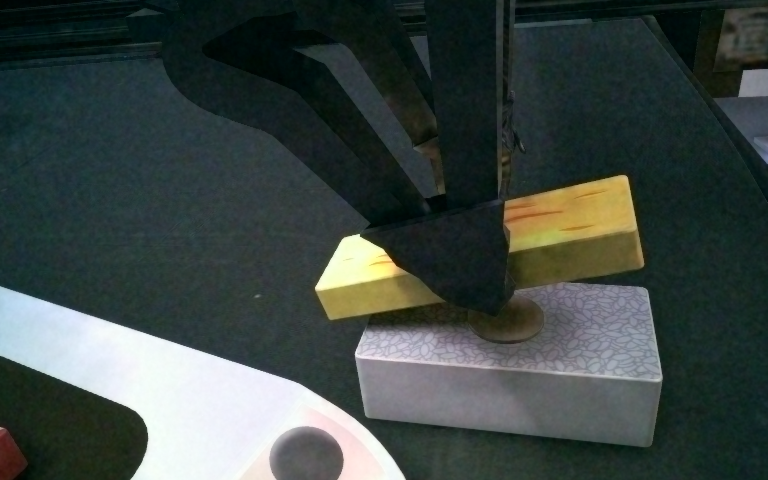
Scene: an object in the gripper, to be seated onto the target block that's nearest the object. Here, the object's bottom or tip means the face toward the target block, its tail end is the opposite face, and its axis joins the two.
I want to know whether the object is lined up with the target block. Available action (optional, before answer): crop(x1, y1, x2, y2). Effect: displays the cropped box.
crop(220, 0, 690, 470)
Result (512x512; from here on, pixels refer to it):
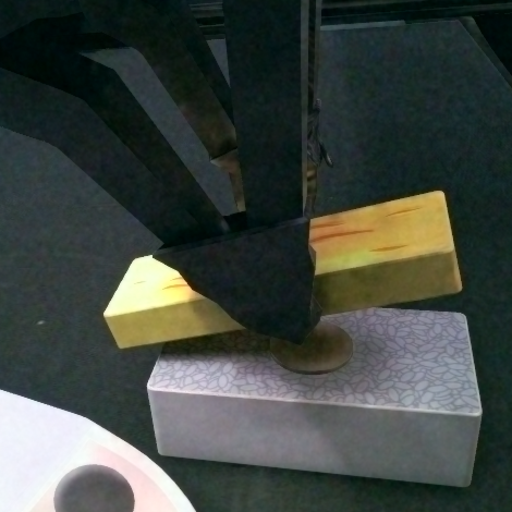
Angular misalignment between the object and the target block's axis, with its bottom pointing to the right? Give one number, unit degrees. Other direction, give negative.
15.4
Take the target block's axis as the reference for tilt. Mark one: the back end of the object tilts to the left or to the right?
left
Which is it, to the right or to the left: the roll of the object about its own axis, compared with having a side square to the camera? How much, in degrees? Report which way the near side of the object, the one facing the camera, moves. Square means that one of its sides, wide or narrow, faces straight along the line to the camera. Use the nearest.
Left, 17.3 deg
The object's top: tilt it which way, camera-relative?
Toward the camera.
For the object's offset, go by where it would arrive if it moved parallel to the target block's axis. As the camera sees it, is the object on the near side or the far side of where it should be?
the far side
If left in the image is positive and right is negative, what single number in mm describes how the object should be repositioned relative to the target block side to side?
-6 mm
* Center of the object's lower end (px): (280, 293)
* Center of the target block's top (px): (310, 343)
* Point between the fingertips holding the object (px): (297, 288)
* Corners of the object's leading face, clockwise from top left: (148, 292), (451, 230), (464, 296), (118, 353)
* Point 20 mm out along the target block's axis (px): (309, 269)
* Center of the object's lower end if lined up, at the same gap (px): (310, 300)
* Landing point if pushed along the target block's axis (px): (282, 336)
